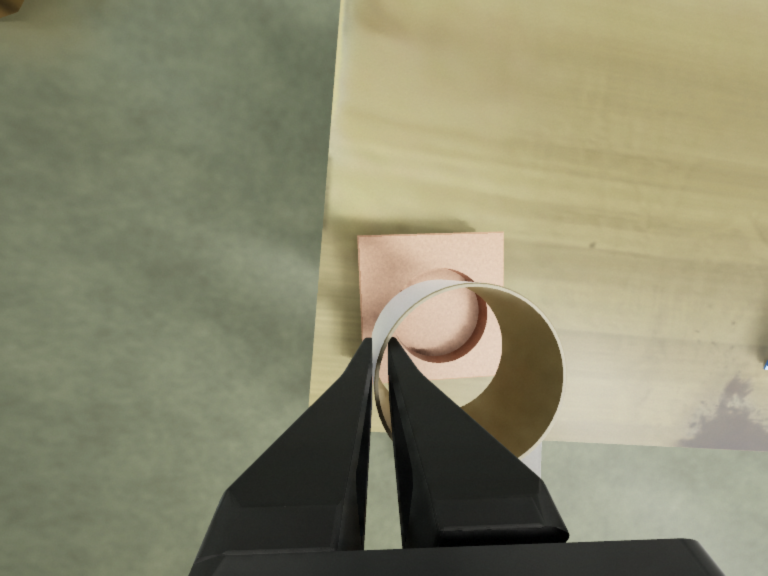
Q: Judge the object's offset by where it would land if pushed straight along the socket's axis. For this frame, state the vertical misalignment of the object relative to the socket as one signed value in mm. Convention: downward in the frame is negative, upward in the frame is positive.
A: -5.0 mm
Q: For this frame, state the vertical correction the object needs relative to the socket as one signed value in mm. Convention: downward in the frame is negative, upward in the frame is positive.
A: +5.0 mm
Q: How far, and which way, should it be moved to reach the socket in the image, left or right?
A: 21.0 mm right
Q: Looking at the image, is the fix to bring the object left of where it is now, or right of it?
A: The fix is to bring it right.
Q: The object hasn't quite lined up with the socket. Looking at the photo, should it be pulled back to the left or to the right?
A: It should be pulled back to the right.
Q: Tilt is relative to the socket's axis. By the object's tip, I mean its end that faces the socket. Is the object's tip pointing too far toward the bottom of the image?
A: Yes
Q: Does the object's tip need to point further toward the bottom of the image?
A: No
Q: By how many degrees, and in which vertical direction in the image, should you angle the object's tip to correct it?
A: 2° up
